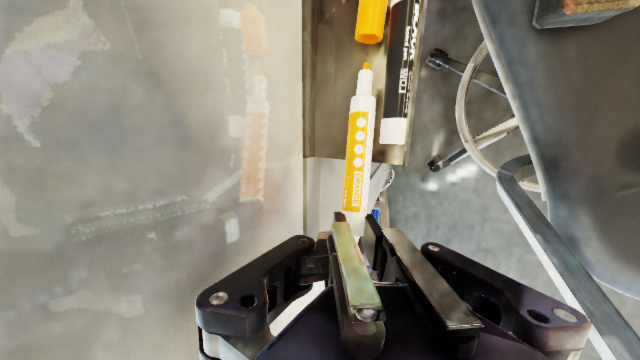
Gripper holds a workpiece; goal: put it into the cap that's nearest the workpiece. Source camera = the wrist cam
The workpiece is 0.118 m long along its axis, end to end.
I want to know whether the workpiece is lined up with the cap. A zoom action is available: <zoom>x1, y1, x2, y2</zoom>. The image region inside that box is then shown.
<zoom>310, 20, 410, 120</zoom>
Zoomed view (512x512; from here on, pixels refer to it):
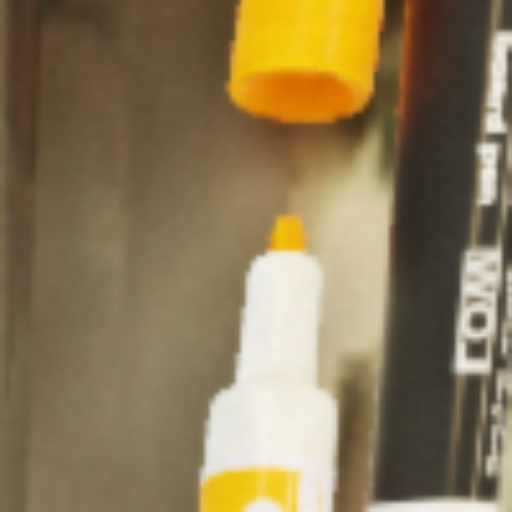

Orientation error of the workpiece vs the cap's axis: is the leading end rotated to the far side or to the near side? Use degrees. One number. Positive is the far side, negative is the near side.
+13

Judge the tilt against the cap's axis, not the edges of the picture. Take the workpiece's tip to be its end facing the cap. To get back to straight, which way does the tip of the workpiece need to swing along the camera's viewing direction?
Toward the camera

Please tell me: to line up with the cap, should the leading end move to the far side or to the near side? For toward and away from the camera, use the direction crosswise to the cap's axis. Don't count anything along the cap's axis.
near side

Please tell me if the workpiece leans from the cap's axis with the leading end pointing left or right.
left

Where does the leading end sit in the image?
(289, 219)

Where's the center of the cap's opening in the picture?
(298, 96)

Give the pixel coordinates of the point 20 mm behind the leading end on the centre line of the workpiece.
(276, 367)

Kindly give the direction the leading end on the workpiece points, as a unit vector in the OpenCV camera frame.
[0.09, -1.00, 0.02]

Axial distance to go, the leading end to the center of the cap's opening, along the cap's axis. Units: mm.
13.2 mm

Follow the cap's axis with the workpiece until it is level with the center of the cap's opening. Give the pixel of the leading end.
(304, 110)
